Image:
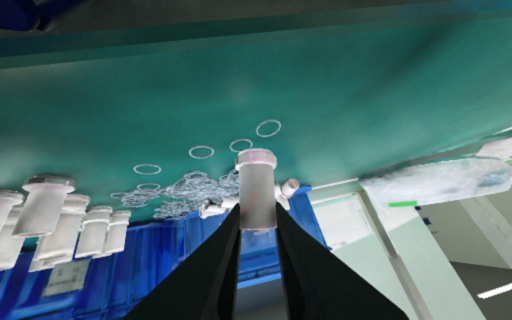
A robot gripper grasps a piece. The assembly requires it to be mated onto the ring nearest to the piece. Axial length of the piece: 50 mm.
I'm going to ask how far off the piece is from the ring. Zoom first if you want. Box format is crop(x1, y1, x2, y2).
crop(140, 40, 350, 250)
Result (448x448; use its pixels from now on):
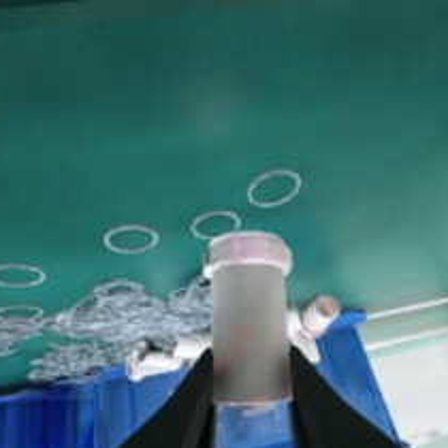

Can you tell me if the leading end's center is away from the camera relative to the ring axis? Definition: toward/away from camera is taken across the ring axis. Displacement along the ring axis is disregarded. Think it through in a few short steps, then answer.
Leading end at [246, 244], ring at [273, 190]
Gap along the axis ≈ 31.3 mm
Pushed straight on, it lands at [229, 175]
Its miss has a component of 26.6 px toward the camera
Scale that way ≈ 1.48 px/mm
Offset = 26.6 / 1.48 = 18.0 mm
So: no

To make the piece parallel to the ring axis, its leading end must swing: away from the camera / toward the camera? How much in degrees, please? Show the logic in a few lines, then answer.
If it were straight, the piece would be seen about 63° from end-on
It's seen about 69° from end-on
Its tail end leans 69 - 63 = 6° away from the camera, so its leading end points toward the camera
So: away, 6°

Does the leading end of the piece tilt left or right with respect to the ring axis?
right

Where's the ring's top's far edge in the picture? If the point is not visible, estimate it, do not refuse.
[276, 205]

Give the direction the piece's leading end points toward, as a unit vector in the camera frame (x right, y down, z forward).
[-0.04, -0.95, 0.32]

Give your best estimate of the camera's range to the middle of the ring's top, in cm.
14.7 cm

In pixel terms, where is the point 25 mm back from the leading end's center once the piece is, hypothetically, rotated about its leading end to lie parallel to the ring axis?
[262, 312]
